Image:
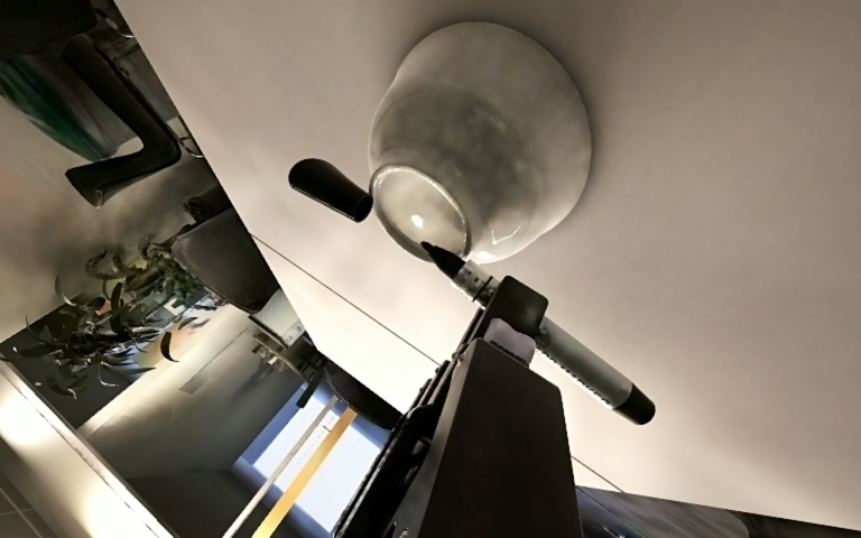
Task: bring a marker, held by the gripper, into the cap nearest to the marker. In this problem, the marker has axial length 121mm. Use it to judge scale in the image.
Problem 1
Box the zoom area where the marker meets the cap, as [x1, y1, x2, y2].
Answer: [330, 170, 490, 330]
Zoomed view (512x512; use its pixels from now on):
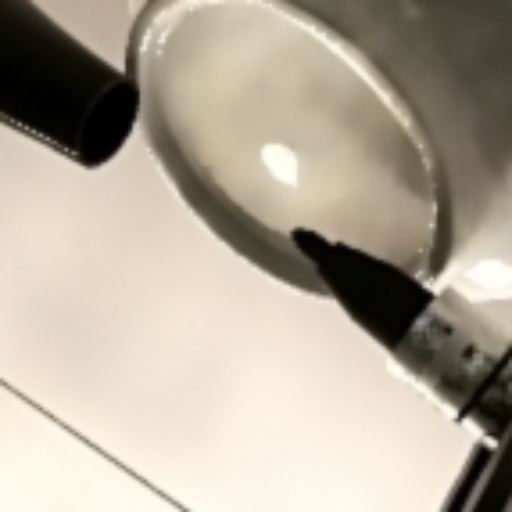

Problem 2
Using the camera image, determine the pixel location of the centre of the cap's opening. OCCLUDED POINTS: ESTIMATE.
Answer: (108, 123)

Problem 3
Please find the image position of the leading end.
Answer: (292, 230)

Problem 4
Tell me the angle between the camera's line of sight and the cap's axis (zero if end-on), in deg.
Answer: 62°

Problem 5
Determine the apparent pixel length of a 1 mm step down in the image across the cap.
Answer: 6.5

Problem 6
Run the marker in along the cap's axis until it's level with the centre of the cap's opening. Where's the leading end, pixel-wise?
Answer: (116, 130)

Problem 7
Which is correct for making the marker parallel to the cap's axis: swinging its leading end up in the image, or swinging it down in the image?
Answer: down

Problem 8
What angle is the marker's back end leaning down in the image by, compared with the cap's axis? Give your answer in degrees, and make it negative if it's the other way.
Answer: +8

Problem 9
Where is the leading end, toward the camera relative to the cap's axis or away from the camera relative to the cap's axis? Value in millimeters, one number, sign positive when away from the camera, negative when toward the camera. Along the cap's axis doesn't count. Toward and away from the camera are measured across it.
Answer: +3.2

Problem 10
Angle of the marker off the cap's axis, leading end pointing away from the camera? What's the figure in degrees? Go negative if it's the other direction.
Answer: -2

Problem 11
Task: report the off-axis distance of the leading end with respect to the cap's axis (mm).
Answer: 3.3 mm
